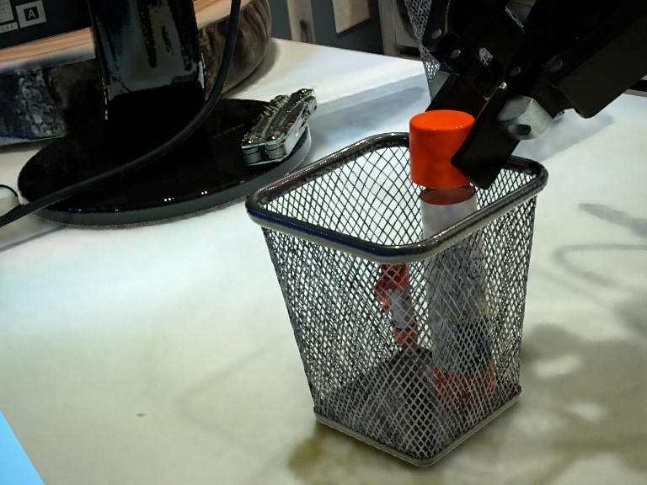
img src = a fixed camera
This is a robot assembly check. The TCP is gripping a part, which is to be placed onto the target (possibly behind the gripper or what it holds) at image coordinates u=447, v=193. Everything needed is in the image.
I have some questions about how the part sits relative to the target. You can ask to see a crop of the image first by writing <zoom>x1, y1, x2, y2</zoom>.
<zoom>400, 100, 530, 230</zoom>
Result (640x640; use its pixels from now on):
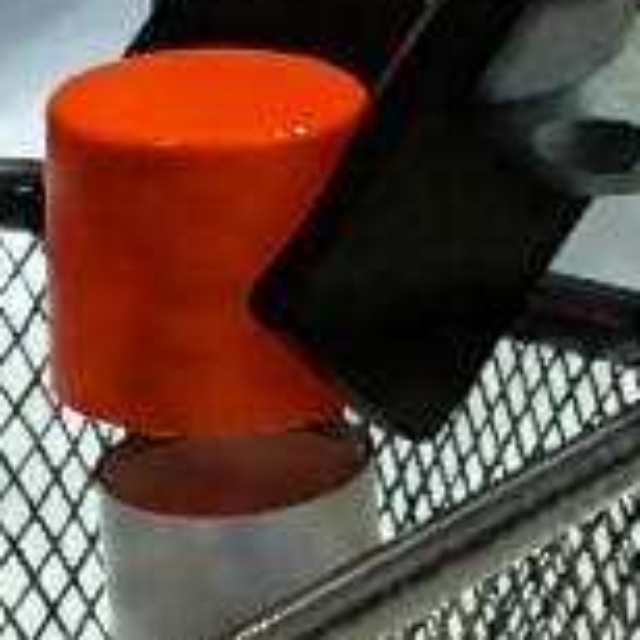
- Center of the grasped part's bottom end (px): [210, 380]
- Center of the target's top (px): [233, 458]
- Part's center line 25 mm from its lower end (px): [205, 96]
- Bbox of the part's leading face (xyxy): [48, 325, 372, 438]
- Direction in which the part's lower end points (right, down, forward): [0.05, 0.92, 0.40]
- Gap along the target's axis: 7.0 mm
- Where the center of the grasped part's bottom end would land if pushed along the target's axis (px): [216, 456]
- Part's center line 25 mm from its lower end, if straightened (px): [185, 101]
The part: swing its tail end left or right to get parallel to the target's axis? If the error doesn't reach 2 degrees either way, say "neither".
Left
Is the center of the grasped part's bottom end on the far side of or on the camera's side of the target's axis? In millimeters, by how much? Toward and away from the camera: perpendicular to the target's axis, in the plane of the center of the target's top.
Far side, 0.8 mm
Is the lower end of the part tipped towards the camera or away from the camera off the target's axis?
Towards
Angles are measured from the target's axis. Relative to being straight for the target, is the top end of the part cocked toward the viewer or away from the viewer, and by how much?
Away from the viewer, 2°
